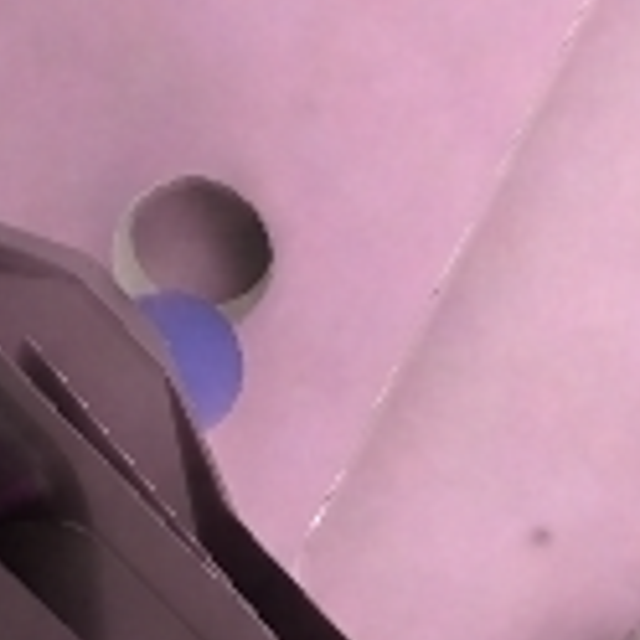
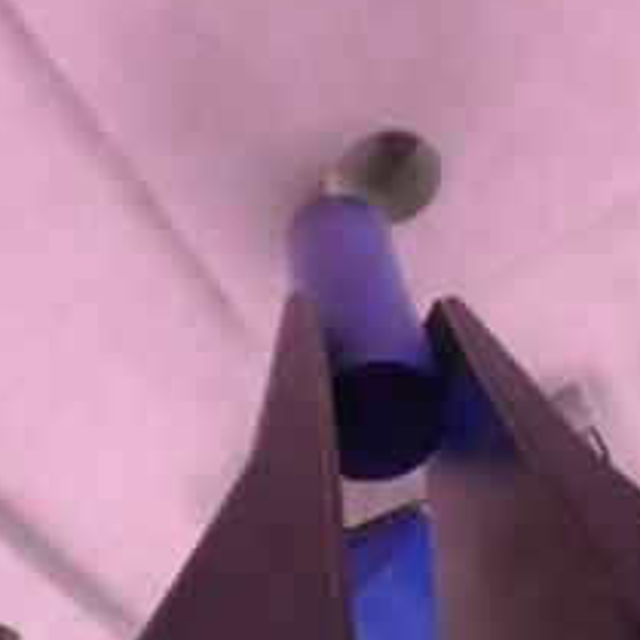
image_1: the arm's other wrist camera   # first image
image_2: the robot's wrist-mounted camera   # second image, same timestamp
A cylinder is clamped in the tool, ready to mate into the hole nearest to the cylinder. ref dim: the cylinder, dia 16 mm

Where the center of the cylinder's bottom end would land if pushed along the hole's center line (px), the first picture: [175, 353]
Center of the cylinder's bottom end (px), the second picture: [336, 243]
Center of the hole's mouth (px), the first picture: [192, 257]

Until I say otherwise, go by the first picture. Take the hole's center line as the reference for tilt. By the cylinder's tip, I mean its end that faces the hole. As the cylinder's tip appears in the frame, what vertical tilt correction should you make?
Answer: Tip tilted up

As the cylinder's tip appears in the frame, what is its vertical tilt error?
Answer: Tip tilted down

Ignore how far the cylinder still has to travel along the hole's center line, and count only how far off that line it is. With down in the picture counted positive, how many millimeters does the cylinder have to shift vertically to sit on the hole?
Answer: -11 mm

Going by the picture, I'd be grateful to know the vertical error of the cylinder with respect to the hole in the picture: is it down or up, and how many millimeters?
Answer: Down, 11 mm
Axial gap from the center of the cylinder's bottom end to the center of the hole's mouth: 5 mm
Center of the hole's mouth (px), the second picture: [385, 179]
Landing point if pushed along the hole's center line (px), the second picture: [331, 224]
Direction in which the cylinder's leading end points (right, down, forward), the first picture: [0.36, -0.07, 0.93]

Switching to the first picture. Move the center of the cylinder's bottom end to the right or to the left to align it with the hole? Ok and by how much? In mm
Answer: Right, 2 mm

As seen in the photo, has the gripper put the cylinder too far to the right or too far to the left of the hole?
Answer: It has put it too far to the left.
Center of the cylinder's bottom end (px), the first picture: [170, 365]
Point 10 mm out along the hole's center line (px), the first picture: [182, 276]

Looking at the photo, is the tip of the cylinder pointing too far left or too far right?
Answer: It's pointing too far right.
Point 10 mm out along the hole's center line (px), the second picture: [398, 218]

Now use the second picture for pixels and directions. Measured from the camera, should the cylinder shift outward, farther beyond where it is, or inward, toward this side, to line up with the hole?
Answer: Inward
